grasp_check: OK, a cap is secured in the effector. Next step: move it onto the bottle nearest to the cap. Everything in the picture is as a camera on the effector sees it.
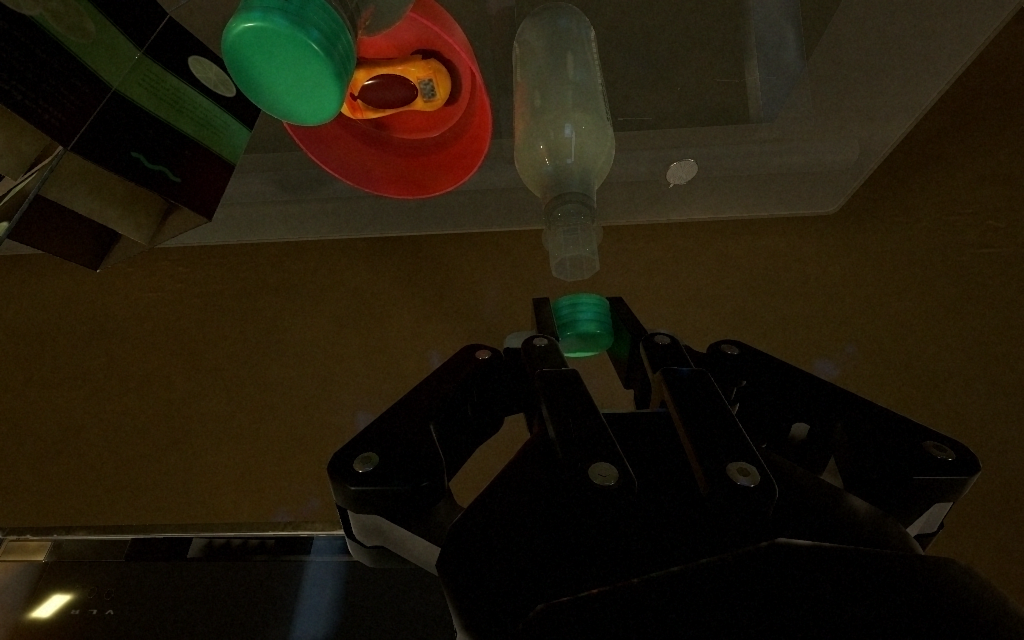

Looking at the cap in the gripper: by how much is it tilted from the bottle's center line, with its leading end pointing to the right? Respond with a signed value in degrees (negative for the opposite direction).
-1
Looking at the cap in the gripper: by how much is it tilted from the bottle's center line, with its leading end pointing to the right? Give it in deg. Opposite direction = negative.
-1
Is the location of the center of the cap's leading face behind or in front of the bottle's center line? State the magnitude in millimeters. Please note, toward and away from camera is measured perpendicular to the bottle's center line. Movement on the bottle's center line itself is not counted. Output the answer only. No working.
10.6 mm behind
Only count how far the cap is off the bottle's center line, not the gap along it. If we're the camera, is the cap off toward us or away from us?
away from us
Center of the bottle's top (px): [575, 267]
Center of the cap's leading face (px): [577, 308]
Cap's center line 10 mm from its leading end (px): [580, 330]
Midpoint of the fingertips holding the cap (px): [575, 317]
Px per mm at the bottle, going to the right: 2.5
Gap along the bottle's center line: 13.0 mm
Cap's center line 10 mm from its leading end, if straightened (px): [579, 329]
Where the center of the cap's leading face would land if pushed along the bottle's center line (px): [575, 281]
